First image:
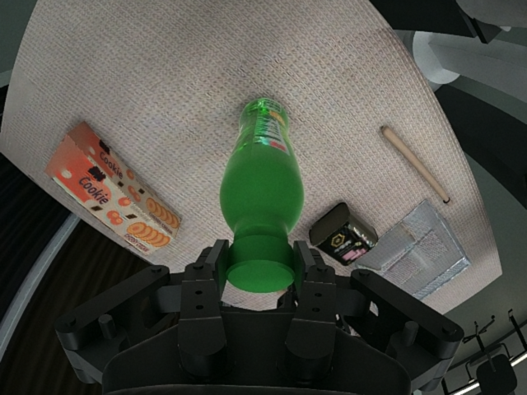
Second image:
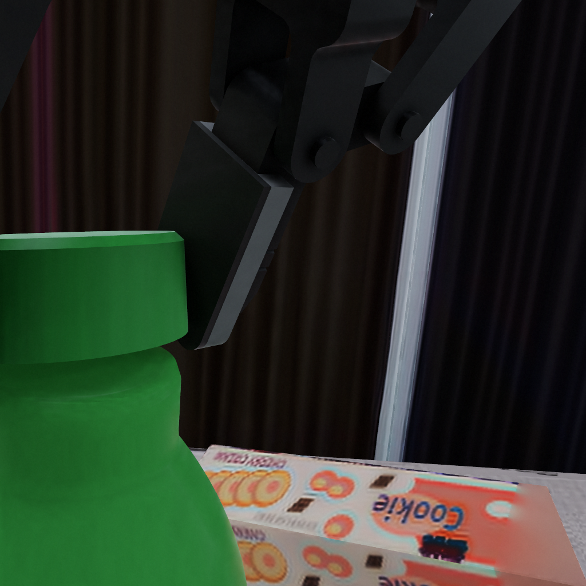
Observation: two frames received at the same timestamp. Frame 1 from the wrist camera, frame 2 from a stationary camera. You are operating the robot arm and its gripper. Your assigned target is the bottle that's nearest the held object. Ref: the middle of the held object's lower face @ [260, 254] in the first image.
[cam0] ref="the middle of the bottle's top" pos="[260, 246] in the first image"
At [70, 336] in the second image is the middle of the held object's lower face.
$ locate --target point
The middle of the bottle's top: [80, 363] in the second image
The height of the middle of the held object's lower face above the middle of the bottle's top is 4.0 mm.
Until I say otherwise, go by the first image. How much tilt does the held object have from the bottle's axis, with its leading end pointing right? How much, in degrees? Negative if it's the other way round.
0
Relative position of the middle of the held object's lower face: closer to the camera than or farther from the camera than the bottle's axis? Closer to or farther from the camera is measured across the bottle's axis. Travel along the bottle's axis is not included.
farther
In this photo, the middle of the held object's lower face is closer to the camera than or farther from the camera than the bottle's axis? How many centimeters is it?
0.32 cm farther
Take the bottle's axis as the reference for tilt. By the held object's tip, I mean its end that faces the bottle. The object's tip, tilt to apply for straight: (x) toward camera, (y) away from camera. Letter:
y
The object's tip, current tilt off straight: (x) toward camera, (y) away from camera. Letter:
x
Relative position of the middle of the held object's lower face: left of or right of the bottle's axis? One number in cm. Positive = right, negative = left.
0.04
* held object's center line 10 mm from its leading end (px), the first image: [260, 268]
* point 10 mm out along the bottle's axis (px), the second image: [81, 307]
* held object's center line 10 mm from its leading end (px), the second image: [66, 278]
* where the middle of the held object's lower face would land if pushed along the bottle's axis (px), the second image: [70, 357]
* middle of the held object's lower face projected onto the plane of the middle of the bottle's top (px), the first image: [261, 249]
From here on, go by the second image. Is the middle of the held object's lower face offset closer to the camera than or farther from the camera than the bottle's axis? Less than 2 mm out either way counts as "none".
farther
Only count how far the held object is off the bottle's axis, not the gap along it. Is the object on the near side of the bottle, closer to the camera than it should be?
No
